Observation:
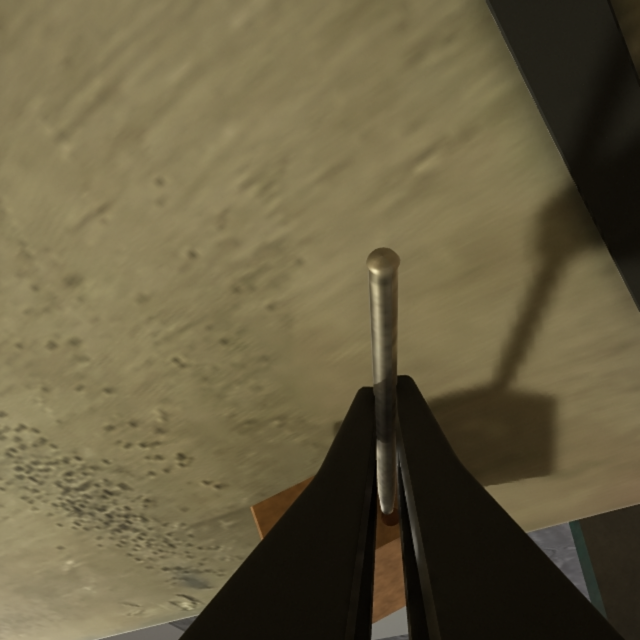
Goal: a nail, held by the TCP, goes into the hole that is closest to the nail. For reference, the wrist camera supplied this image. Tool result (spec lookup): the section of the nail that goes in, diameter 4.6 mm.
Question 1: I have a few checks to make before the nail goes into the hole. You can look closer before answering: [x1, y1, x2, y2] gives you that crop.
[330, 430, 460, 560]
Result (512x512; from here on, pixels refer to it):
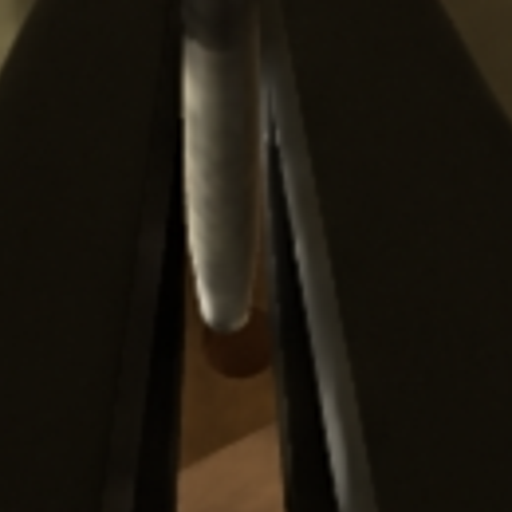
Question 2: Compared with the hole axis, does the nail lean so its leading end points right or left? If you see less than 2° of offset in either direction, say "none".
left
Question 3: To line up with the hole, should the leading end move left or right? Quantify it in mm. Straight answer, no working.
right, 0.4 mm
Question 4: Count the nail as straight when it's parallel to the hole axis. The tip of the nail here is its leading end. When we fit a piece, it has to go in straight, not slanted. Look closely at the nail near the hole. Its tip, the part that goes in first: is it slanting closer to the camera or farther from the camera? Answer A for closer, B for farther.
B
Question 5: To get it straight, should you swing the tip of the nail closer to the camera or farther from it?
closer
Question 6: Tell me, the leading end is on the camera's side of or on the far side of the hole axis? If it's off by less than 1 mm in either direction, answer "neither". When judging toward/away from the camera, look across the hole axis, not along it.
neither
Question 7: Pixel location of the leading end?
x=225, y=310
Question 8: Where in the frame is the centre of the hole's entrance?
x=240, y=341
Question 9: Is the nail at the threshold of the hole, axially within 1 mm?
no
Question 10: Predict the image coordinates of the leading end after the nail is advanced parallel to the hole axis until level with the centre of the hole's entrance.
x=234, y=340
